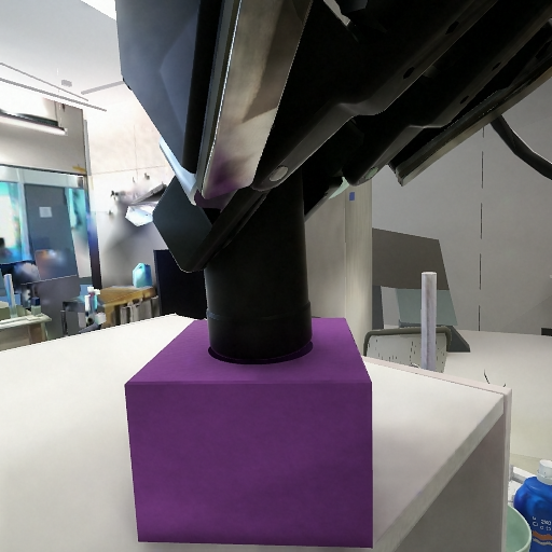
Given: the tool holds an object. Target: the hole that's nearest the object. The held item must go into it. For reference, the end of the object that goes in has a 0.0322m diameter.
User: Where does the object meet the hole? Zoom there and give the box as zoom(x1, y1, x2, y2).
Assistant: zoom(140, 200, 350, 410)
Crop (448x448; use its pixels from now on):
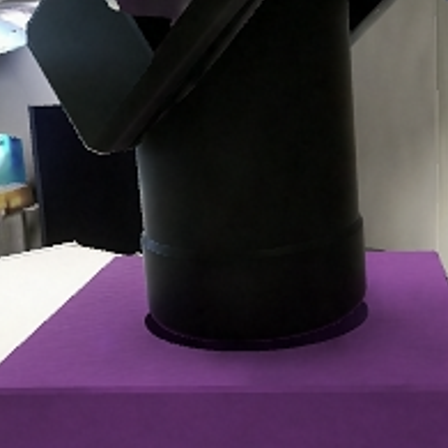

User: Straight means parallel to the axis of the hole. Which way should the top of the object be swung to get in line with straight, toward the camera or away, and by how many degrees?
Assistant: Away from the camera, 3°

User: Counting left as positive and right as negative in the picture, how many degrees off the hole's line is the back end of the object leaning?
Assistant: 2°

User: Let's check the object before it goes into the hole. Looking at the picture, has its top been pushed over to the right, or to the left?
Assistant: Left

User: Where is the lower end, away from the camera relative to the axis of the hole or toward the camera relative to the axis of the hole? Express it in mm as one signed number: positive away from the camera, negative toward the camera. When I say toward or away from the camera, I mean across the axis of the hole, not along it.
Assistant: -0.2

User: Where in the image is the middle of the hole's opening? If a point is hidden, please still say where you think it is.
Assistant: [257, 312]

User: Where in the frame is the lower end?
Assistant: [258, 305]

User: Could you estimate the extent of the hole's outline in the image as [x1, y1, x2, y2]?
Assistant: [144, 281, 368, 351]

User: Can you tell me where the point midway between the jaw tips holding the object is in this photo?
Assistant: [164, 87]

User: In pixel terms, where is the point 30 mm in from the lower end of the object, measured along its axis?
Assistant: [242, 100]

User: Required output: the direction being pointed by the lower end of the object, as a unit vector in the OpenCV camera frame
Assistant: [0.07, 0.98, 0.18]

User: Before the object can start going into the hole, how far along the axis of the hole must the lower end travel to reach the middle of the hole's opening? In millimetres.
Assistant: 1.0 mm

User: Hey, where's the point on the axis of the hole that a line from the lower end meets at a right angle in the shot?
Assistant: [257, 305]

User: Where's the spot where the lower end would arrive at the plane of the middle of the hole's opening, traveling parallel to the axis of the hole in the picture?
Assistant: [259, 312]

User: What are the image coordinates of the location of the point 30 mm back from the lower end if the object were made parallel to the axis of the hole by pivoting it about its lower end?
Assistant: [250, 99]

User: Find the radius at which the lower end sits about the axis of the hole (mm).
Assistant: 0.3 mm
